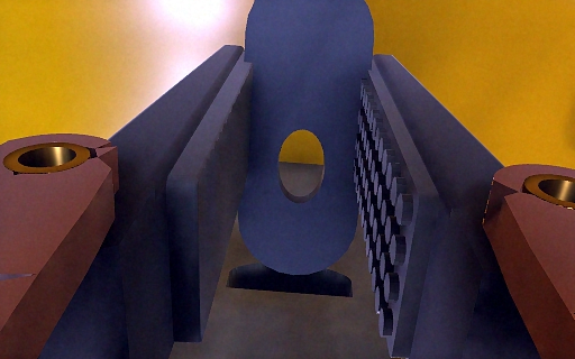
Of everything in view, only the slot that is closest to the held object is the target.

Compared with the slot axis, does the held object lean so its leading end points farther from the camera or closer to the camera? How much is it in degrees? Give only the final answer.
Closer, 18 deg
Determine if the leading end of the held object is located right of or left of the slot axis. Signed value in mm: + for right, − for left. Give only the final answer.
0.7
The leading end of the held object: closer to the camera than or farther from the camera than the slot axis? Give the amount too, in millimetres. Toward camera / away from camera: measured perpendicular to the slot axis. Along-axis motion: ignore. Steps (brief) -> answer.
Leading end at (293, 269), slot at (290, 276)
Gap along the axis ≈ 9.1 mm
Pushed straight in, it lands at (291, 304)
Its miss has a component of 28.1 px closer to the camera
Scale that way ≈ 2.99 px/mm
Offset = 28.1 / 2.99 = 9.4 mm
Final answer: Closer, 9.4 mm
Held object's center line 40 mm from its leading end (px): (307, 67)
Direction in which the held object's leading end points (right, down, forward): [-0.06, 0.98, 0.18]
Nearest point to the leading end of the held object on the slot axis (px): (292, 243)
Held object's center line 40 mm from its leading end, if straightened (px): (308, 76)
